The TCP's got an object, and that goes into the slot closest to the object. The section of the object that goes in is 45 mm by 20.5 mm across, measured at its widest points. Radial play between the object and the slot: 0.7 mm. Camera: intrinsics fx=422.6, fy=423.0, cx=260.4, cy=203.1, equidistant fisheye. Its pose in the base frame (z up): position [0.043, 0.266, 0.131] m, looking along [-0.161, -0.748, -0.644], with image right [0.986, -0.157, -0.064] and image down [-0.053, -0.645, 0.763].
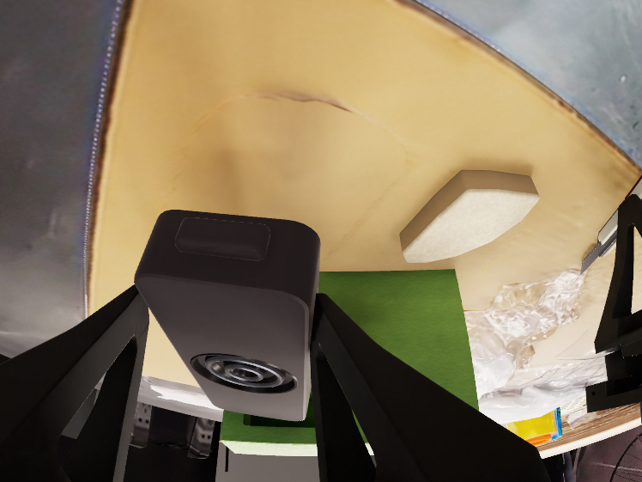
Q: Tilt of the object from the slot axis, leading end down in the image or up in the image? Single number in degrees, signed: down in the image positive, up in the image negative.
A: 1

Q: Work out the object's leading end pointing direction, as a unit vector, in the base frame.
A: [-0.07, -1.00, 0.02]

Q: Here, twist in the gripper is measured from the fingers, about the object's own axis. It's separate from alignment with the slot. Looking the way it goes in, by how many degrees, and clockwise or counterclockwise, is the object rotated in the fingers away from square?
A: It's rotated 10° clockwise away from square.

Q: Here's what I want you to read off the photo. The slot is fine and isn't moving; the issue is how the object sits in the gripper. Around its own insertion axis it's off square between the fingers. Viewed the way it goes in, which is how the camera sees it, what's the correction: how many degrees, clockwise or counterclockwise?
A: 10 degrees counterclockwise

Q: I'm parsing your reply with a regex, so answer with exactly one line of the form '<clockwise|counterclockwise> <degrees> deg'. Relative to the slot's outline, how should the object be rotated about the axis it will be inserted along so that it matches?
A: counterclockwise 7 deg

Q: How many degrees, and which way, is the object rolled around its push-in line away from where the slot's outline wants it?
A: 7° clockwise.

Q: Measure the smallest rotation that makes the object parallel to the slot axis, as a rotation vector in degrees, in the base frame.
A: [1, 0, -1]

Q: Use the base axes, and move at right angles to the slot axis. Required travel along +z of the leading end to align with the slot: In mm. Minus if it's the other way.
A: 3

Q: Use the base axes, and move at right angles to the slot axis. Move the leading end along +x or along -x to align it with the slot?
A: +x

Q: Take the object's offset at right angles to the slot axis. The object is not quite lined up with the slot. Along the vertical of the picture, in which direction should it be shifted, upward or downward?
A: Downward

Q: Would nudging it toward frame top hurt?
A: Yes

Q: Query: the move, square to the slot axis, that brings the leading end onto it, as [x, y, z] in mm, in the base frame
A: [13.6, -1.1, 3.0]
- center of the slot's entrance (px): (291, 406)
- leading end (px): (263, 397)
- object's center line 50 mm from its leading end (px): (252, 363)
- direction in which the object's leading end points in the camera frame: [0.09, 0.66, 0.74]

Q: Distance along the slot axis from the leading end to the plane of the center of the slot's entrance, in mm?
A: Can't tell exactly when looking along the axis: roughly 0 to 15 mm. A side view would settle it.
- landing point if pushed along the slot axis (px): (263, 399)
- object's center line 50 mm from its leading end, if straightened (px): (253, 366)
